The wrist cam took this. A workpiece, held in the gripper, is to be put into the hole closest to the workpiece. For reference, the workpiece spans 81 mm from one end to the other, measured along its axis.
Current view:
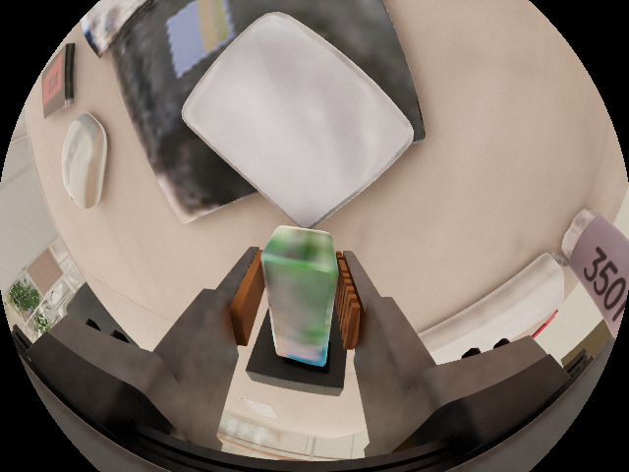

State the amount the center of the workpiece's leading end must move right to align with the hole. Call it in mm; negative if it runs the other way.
+3.1
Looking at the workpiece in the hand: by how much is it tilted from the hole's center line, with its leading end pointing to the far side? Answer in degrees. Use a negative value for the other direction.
-1
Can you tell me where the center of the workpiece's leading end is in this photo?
(303, 347)
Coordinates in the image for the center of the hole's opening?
(308, 354)
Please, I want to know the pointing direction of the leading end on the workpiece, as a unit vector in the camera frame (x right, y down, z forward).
[-0.03, 0.83, 0.55]
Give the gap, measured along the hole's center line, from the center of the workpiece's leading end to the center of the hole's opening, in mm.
10.9 mm
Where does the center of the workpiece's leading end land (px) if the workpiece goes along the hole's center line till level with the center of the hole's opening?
(303, 354)
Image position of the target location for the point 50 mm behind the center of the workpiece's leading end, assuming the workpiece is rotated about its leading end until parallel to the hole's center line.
(302, 299)
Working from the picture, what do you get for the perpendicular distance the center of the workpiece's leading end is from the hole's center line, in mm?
3.1 mm
